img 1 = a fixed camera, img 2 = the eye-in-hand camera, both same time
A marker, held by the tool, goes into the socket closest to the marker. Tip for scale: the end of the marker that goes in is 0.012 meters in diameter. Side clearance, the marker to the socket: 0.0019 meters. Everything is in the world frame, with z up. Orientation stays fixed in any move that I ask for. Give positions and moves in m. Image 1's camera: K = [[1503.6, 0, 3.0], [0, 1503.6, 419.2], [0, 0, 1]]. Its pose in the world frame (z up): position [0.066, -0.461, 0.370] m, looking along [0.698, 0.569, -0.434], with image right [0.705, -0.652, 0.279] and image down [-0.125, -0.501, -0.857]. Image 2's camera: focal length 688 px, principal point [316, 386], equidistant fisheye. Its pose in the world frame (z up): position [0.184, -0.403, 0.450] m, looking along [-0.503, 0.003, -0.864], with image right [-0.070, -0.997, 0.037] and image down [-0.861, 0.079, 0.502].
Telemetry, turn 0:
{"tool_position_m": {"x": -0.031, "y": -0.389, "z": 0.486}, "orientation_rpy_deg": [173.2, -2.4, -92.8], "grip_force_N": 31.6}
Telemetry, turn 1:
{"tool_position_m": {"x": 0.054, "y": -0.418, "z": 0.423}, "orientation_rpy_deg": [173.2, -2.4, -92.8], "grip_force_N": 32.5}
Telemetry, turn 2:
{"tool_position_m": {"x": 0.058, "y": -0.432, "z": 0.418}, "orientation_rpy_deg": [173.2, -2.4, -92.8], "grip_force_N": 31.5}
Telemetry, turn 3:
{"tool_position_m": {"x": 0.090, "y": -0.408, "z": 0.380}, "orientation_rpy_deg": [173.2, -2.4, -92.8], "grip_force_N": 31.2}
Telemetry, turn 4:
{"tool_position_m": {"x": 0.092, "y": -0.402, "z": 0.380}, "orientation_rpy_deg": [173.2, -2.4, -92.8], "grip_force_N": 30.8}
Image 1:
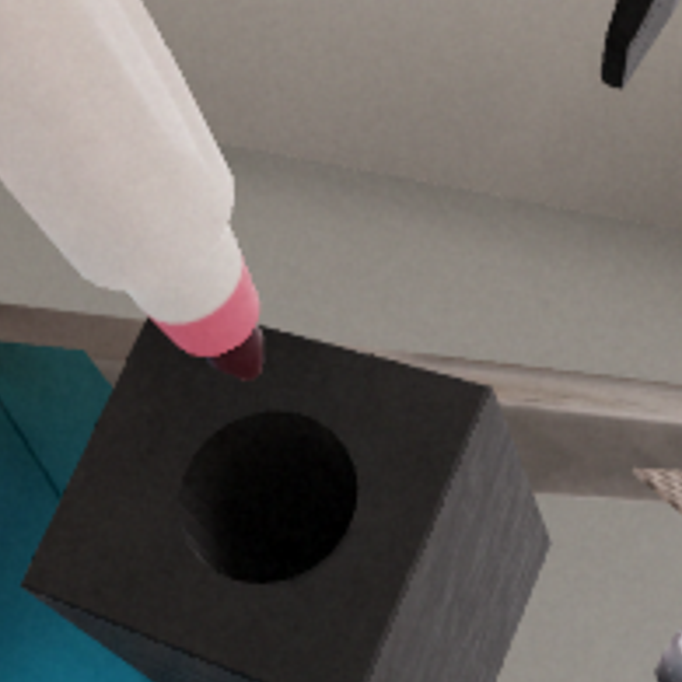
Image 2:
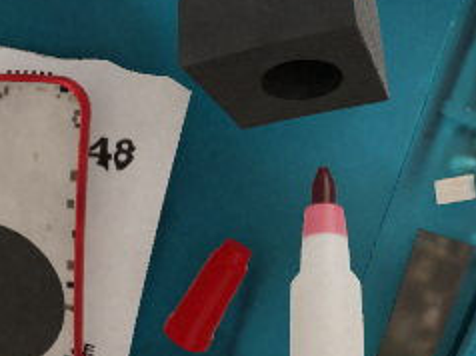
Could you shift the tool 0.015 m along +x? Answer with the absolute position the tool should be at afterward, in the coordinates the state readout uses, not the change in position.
{"x": 0.107, "y": -0.402, "z": 0.380}
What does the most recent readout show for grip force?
30.8 N
